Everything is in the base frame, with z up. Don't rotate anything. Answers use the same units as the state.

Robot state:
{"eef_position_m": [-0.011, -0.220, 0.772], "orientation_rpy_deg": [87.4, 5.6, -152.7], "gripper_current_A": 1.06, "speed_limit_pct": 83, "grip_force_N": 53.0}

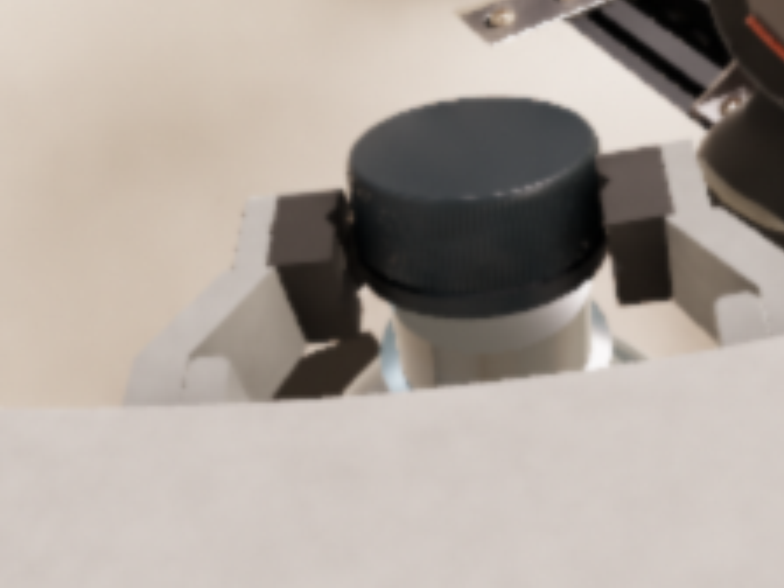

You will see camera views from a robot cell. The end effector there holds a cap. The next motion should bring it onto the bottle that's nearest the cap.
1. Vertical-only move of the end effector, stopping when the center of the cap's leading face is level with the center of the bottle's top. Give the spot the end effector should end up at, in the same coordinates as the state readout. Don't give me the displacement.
[-0.011, -0.220, 0.766]
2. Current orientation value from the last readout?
[87.4, 5.6, -152.7]
